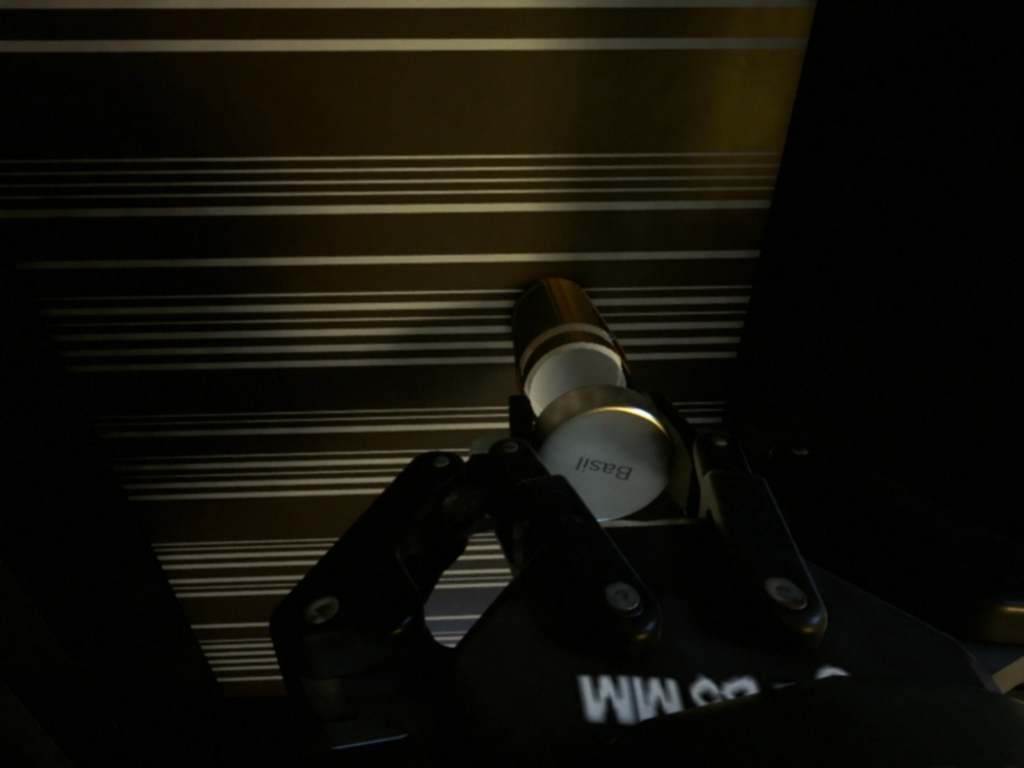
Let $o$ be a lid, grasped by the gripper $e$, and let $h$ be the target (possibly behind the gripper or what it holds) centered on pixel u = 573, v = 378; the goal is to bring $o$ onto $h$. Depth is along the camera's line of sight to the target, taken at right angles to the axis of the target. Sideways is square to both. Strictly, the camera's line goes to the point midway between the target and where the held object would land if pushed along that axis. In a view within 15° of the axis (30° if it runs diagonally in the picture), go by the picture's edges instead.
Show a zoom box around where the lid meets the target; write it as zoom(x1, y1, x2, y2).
zoom(460, 260, 760, 560)
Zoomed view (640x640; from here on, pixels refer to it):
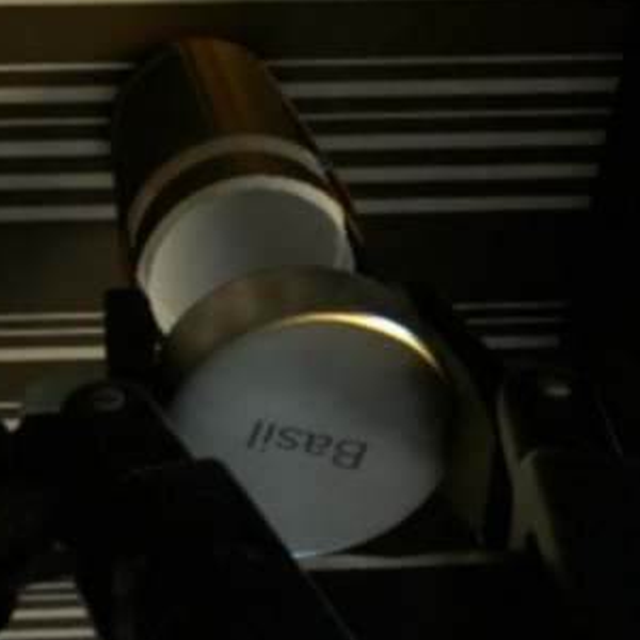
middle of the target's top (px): (241, 253)
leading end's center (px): (288, 389)
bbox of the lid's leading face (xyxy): [147, 263, 431, 499]
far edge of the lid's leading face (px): (324, 492)
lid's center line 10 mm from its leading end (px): (301, 429)
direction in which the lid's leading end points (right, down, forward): [-0.03, -0.46, 0.89]
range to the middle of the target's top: 17.9 cm
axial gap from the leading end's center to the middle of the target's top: 33.4 mm
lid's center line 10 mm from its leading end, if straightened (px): (302, 427)
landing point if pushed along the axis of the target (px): (253, 288)
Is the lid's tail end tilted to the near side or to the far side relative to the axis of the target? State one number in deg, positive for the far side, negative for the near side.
1
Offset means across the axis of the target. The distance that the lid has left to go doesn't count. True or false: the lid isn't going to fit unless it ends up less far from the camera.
True
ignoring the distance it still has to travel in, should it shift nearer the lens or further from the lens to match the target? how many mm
nearer the lens, 7.8 mm
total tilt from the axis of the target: 1°
